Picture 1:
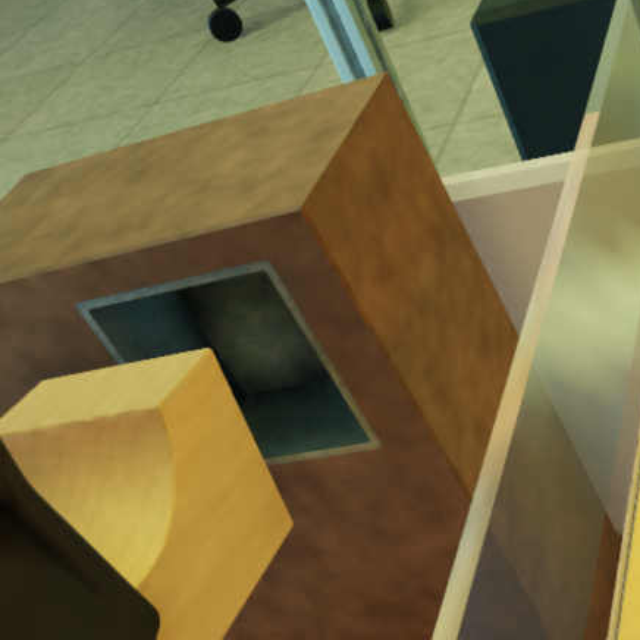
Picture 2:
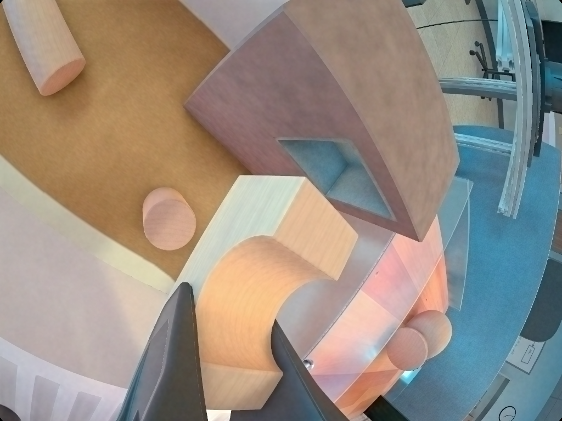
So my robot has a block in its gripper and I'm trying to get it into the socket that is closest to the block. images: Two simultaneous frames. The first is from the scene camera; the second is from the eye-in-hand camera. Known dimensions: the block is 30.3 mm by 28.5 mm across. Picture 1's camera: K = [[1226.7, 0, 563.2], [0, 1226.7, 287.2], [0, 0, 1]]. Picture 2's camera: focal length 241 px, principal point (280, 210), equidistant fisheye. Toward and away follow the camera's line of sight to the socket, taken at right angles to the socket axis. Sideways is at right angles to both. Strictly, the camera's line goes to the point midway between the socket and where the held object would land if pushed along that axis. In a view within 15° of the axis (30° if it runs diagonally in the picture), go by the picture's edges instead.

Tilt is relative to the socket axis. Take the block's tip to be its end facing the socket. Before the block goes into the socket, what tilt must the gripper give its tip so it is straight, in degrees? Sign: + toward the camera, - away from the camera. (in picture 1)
+9°
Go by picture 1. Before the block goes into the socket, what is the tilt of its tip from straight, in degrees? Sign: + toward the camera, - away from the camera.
-9°
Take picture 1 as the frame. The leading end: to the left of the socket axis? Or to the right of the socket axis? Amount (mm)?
Left, 2.0 mm
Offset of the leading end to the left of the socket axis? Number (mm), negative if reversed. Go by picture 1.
2.0
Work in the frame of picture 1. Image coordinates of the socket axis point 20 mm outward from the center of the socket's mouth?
(174, 472)
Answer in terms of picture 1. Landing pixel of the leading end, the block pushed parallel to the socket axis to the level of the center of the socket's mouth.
(211, 384)
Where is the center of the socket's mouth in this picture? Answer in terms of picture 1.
(231, 377)
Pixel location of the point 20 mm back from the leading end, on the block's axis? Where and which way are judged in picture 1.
(97, 539)
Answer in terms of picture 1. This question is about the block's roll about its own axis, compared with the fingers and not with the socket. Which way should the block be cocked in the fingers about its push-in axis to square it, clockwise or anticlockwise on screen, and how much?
anticlockwise, 5°
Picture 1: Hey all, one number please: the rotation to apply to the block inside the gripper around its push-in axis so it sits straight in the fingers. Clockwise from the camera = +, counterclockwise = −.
-5°
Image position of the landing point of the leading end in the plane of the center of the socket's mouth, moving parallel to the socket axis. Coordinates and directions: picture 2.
(325, 167)
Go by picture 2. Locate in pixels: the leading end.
(297, 203)
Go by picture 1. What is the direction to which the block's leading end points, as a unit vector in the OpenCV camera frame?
[0.19, -0.45, 0.88]
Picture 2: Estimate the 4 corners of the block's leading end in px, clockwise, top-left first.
(239, 174), (306, 175), (359, 235), (292, 219)
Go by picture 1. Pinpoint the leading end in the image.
(169, 452)
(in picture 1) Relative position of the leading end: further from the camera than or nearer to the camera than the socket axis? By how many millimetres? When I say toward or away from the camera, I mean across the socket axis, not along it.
Further, 3.8 mm
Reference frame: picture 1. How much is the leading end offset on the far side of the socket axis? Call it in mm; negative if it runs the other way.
3.8
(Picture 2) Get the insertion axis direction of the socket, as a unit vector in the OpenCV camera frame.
[0.61, -0.78, 0.13]
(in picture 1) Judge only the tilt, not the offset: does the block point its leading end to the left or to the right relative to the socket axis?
Right
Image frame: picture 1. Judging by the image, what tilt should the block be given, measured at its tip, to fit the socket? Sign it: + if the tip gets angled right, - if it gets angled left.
-6°
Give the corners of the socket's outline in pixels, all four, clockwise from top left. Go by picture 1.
(86, 309), (264, 269), (371, 442), (202, 468)
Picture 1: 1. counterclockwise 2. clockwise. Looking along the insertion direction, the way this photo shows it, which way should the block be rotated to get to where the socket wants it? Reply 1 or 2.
1
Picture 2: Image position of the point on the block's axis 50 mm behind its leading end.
(215, 349)
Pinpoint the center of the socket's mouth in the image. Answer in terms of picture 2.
(333, 176)
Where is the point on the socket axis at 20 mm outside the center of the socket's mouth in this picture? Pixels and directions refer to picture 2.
(296, 226)
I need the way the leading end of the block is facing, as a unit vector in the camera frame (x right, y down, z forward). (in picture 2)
[0.48, -0.84, 0.24]
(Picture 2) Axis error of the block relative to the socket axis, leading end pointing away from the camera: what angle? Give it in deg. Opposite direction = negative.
6
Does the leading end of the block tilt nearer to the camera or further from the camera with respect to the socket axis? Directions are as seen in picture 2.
Further
